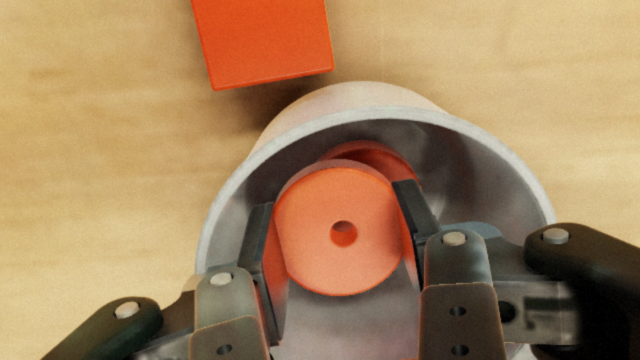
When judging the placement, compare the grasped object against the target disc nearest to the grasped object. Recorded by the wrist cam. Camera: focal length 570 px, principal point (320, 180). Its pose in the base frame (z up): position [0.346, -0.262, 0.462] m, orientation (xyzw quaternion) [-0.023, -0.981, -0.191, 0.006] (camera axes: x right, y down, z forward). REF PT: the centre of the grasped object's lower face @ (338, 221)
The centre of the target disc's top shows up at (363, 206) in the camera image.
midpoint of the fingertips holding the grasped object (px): (338, 223)
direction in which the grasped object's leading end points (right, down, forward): [0.00, -0.29, 0.96]
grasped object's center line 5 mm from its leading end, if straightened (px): (338, 229)
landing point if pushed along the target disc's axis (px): (335, 201)
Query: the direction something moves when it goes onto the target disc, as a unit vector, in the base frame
[0.00, 0.00, -1.00]
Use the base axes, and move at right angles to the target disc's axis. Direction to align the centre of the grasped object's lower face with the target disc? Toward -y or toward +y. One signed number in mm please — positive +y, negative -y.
2.3
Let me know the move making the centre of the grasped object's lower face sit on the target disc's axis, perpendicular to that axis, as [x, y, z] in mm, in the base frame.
[-8.5, 2.3, 0.0]
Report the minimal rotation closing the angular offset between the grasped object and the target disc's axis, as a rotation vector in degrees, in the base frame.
[-5, -1, 0]
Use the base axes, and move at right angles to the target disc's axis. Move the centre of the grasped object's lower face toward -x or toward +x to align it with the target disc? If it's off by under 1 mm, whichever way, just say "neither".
-x
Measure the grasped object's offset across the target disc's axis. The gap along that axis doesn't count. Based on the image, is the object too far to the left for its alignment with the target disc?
Yes
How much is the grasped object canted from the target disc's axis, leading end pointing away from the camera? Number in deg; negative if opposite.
5
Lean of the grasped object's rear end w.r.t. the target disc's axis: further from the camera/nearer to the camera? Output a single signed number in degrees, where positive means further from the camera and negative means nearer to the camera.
-5
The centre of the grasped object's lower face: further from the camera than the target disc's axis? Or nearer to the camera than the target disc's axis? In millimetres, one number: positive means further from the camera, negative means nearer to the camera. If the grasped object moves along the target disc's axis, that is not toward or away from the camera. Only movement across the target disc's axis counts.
-3.4
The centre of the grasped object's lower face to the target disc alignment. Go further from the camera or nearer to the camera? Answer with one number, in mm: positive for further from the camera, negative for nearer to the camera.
3.4
